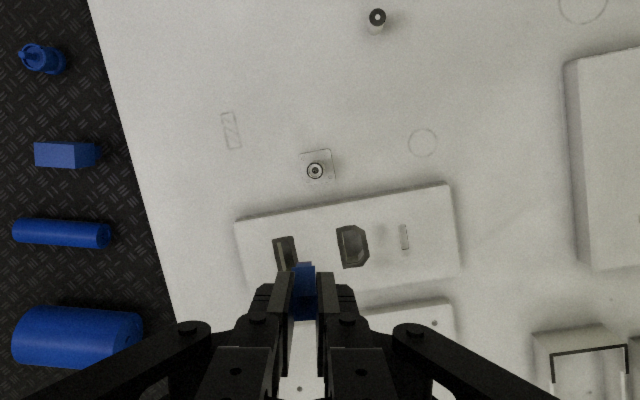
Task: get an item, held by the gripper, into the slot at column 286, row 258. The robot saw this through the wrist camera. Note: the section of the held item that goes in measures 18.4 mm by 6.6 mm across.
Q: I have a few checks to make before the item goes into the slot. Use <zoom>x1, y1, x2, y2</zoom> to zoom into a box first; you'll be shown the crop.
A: <zoom>250, 190, 390, 330</zoom>
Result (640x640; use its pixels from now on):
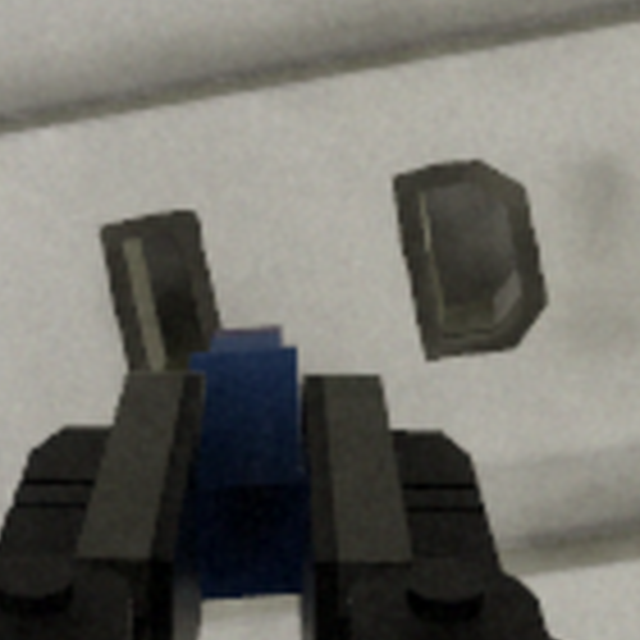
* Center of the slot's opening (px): (167, 312)
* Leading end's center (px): (255, 419)
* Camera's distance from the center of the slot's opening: 21.5 cm
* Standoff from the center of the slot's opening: 41.7 mm
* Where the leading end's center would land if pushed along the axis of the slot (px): (288, 280)
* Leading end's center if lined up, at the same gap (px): (104, 458)
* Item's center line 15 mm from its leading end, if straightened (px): (239, 487)

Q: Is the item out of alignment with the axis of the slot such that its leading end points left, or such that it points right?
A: Left

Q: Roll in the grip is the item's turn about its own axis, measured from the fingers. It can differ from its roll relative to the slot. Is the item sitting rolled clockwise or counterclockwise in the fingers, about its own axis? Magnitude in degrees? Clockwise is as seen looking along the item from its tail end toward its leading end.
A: 6° counterclockwise

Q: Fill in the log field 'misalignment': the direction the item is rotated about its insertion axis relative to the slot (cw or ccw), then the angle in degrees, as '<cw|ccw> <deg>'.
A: cw 6

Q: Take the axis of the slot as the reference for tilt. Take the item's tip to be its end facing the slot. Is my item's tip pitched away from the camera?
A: Yes.

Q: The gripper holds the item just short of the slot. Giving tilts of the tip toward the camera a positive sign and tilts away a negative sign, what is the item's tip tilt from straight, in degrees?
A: -2°

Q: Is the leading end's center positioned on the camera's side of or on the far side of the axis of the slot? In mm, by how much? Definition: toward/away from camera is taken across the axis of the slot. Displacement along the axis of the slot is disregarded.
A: 8.8 mm to the camera's side
